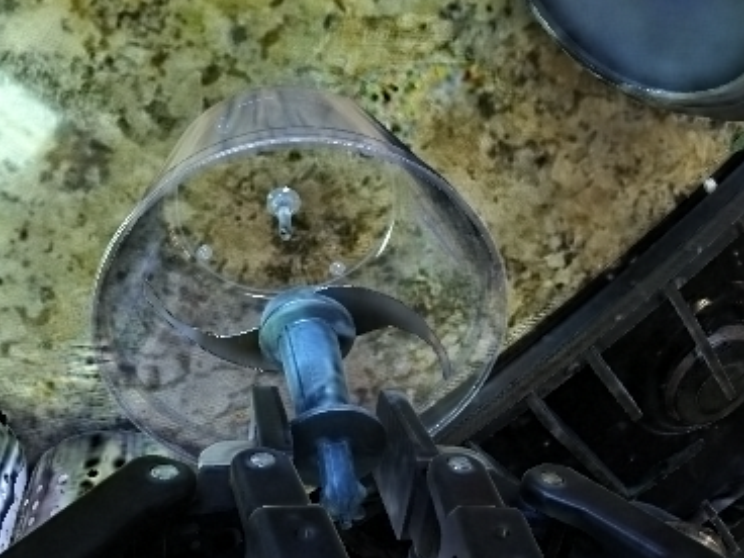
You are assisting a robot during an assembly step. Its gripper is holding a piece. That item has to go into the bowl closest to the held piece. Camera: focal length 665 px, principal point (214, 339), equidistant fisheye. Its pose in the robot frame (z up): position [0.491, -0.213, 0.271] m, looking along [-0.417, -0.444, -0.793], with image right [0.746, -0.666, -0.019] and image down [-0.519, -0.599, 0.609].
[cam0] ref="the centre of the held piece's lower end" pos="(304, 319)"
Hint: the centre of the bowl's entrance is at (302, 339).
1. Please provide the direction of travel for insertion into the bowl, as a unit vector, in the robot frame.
[0.00, 0.00, -1.00]
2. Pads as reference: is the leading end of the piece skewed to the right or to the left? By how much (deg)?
1 deg left
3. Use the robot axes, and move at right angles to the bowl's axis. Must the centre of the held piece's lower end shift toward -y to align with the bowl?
Yes
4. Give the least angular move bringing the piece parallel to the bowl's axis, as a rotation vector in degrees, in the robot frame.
[0, -1, 0]
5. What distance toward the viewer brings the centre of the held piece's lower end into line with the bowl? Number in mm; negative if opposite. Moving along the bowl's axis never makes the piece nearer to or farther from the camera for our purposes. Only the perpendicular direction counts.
-9.5
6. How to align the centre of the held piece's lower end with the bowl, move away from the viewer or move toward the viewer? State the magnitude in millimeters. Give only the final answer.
9.5 mm away
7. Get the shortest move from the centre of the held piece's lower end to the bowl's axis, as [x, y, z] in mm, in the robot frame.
[-6.1, -7.4, 0.0]
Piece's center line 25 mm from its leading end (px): (312, 371)
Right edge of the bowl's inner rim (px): (499, 310)
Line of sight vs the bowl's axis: 38 deg
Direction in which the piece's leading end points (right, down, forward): [0.01, -0.60, 0.80]
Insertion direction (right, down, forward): [0.02, -0.61, 0.79]
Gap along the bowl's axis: 2.2 mm
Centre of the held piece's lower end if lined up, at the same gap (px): (302, 344)
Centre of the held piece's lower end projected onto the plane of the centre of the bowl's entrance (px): (303, 315)
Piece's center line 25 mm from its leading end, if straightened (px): (312, 372)
